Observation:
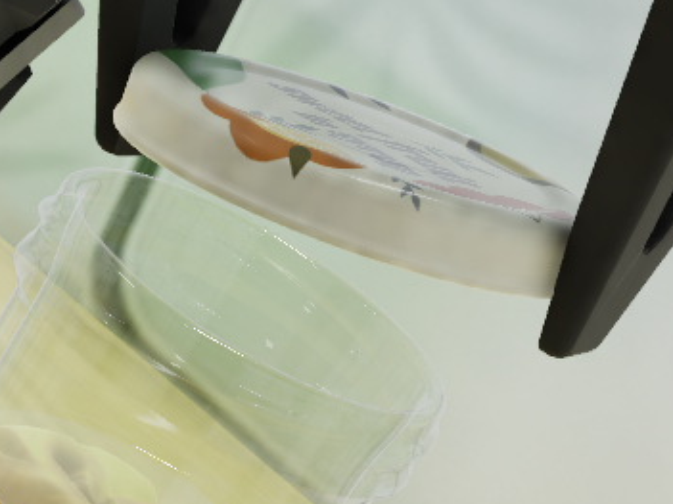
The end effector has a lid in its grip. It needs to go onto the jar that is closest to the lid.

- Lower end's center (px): (346, 201)
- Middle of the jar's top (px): (259, 287)
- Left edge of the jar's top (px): (69, 170)
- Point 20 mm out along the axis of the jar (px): (343, 150)
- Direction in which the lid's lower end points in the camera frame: [-0.33, 0.92, 0.21]
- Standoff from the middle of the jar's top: 15 mm
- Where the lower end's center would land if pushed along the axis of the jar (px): (283, 304)
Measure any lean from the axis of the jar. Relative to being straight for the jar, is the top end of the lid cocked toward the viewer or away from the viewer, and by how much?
Away from the viewer, 4°
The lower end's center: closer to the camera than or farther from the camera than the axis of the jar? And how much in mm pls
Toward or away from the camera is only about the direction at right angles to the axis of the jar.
Closer, 1 mm
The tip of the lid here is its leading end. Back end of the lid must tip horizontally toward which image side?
Right
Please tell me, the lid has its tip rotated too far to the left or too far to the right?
Too far to the right.
